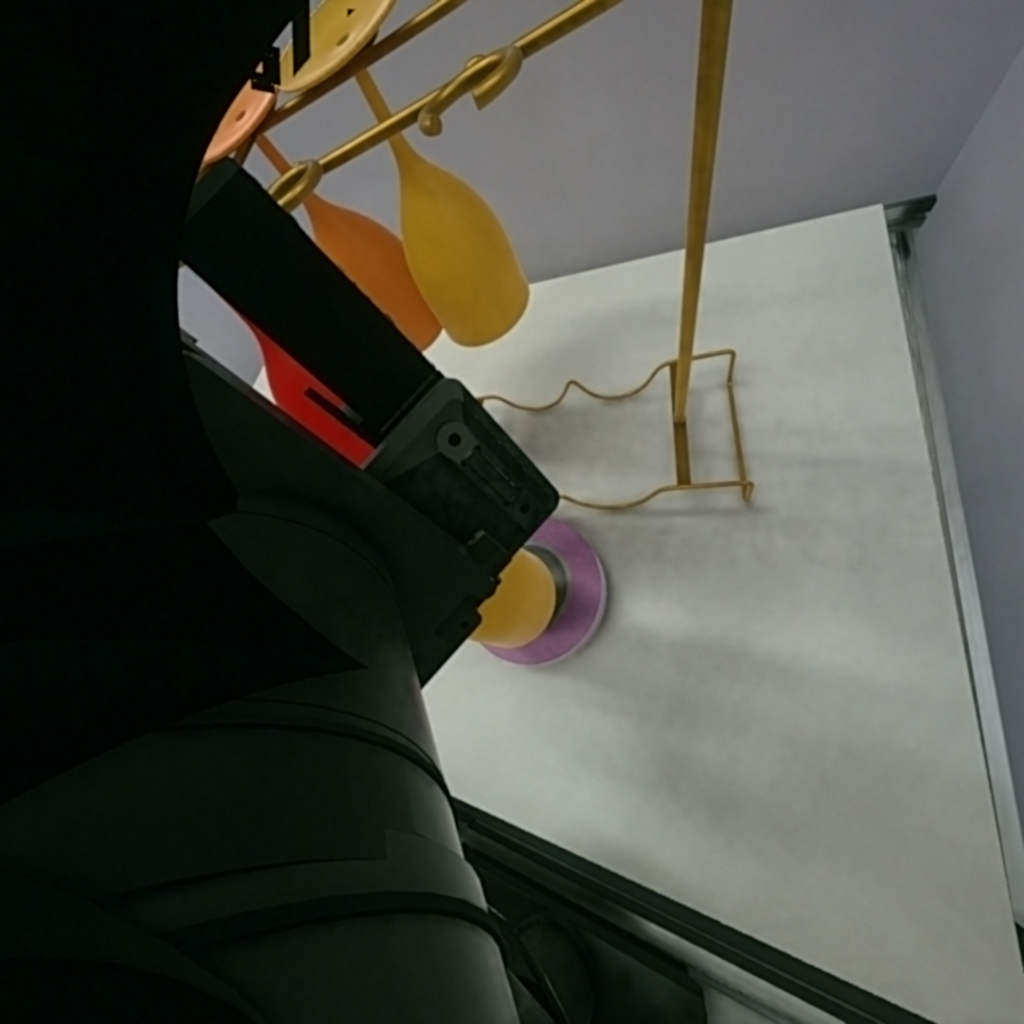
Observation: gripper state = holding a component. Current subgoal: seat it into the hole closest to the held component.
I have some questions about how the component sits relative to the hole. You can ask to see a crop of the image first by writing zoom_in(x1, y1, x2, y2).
zoom_in(410, 550, 650, 790)
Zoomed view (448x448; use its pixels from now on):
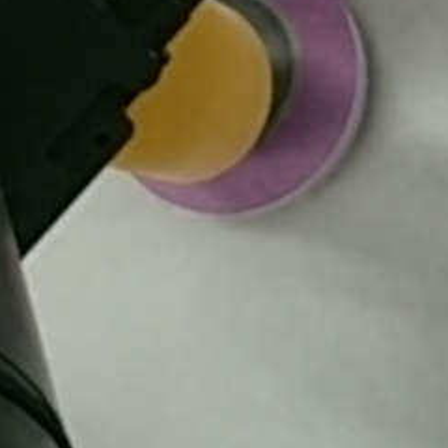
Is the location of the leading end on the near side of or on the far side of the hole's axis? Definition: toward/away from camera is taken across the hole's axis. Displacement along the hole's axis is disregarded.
near side
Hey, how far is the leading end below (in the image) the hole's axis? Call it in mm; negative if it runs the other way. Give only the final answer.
+16
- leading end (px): (185, 86)
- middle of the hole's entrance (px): (217, 64)
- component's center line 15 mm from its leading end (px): (171, 81)
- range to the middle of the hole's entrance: 36.5 cm
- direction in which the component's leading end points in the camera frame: [0.38, 0.36, 0.85]
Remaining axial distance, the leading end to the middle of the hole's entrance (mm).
Hard to tell at this size: about 35 to 72 mm. A closer look would help.
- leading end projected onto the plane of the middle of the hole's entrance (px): (223, 101)
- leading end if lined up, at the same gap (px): (179, 44)
